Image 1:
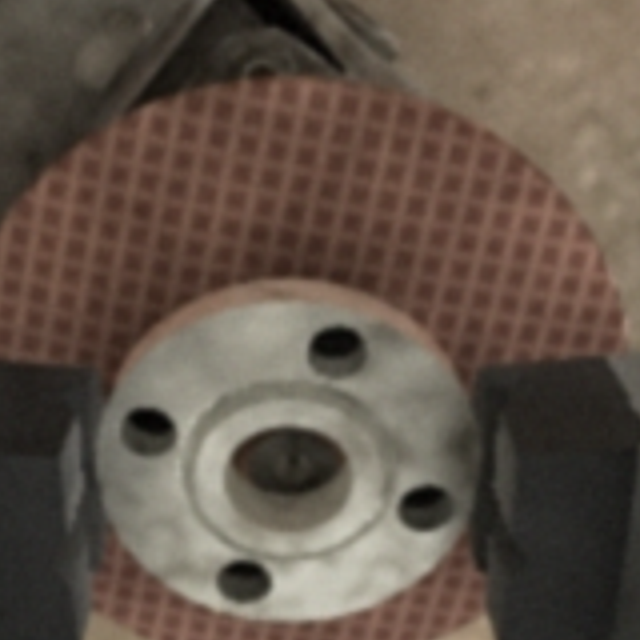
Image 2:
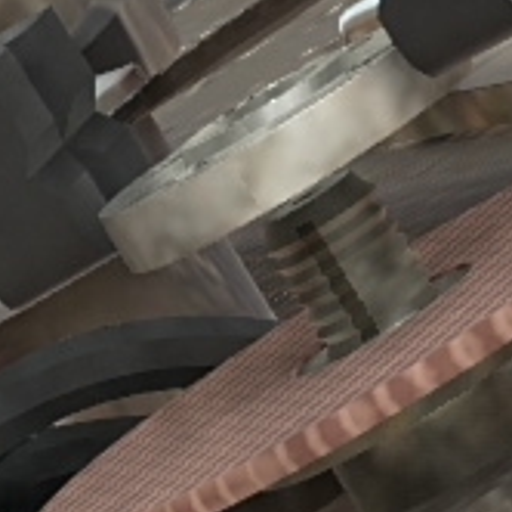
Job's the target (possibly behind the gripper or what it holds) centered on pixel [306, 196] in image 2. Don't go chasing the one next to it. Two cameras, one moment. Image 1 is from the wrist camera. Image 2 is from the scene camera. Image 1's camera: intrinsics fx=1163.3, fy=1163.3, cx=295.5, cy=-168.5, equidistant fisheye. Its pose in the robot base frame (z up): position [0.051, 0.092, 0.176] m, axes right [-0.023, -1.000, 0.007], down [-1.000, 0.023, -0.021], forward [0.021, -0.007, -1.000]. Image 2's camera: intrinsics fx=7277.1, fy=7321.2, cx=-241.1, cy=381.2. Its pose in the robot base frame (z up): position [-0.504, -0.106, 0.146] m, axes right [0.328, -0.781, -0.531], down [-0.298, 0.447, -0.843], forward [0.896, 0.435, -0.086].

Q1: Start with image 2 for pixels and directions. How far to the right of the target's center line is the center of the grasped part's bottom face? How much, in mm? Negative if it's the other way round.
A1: 0.9
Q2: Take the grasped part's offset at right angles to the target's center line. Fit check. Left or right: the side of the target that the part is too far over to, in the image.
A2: Right
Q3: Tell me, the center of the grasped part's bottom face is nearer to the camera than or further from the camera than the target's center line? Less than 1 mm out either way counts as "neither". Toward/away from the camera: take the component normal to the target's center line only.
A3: Further
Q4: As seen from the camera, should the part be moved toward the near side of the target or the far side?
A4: near
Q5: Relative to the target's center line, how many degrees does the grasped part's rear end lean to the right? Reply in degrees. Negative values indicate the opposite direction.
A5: 0.3
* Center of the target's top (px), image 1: (293, 468)
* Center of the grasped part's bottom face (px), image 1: (288, 444)
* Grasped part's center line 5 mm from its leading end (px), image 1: (288, 474)
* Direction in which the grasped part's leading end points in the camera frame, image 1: [-0.01, 0.03, 1.00]
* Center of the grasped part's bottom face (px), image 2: (302, 168)
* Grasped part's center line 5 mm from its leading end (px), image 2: (268, 111)
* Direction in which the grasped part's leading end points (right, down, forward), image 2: [0.53, 0.85, 0.08]
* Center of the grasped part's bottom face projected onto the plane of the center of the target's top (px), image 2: (313, 186)
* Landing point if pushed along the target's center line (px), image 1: (288, 435)
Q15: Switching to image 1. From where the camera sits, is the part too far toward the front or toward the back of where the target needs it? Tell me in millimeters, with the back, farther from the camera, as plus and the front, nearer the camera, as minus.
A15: -3.3 mm
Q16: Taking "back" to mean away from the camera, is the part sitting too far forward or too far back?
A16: too far forward
